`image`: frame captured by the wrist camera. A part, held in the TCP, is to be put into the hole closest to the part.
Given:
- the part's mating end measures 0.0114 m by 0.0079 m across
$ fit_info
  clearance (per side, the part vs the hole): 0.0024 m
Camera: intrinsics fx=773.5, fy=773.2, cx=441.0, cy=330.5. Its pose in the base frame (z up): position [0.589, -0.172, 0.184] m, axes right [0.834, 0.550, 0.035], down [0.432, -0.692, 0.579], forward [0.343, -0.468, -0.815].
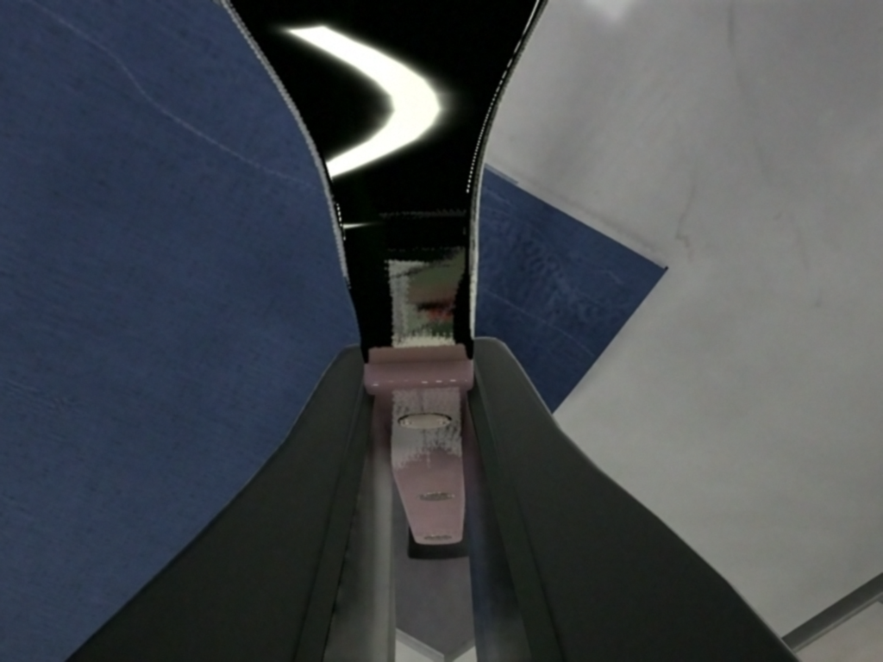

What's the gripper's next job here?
Swing the part's back end 6 degrees toward the top of the picture, pivoting on its leading end. Then push it straight in.
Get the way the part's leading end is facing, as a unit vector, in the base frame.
[0.50, -0.70, -0.52]
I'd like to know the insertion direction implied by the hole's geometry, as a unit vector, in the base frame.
[0.52, -0.74, -0.42]
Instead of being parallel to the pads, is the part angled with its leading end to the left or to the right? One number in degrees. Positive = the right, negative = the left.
0
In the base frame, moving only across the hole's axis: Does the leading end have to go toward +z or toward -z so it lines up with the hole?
+z
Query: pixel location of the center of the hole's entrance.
(439, 533)
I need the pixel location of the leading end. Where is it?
(438, 529)
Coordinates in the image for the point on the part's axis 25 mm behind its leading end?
(436, 510)
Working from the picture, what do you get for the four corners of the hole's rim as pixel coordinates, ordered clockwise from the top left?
(406, 509), (470, 506), (473, 558), (407, 560)
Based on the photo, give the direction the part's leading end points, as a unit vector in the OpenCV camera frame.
[0.02, 0.40, 0.92]
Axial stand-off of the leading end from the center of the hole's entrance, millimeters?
Hard to tell when looking along the axis: roughly 0 to 14 mm. A look from the side would help.
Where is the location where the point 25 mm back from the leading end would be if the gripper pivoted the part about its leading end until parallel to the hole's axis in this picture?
(437, 498)
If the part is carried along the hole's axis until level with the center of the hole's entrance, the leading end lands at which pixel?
(438, 530)
